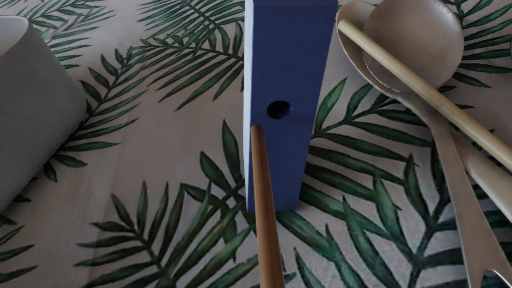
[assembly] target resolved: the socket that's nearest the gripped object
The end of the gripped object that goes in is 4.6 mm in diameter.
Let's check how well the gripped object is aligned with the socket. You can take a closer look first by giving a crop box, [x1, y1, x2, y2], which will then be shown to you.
[170, 70, 310, 210]
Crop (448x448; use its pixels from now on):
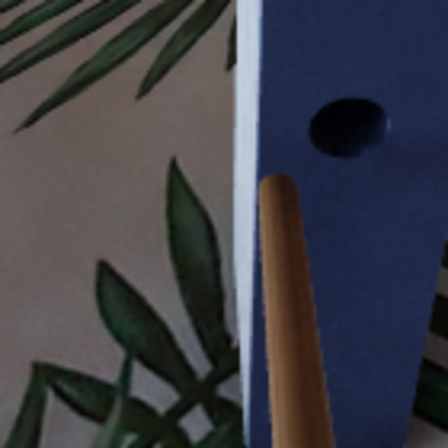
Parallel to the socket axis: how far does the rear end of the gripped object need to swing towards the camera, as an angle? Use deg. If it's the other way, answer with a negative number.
0
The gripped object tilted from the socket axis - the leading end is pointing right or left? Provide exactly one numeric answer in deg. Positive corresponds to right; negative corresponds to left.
0
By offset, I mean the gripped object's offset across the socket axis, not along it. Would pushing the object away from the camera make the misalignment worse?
Yes
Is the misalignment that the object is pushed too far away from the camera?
Yes
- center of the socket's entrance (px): (349, 128)
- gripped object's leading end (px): (277, 182)
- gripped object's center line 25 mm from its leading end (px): (300, 412)
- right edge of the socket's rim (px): (389, 123)
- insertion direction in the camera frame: [-0.07, -0.73, 0.68]
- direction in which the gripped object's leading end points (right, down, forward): [-0.07, -0.74, 0.67]
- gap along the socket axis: 3.4 mm
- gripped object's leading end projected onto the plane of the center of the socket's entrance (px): (274, 156)
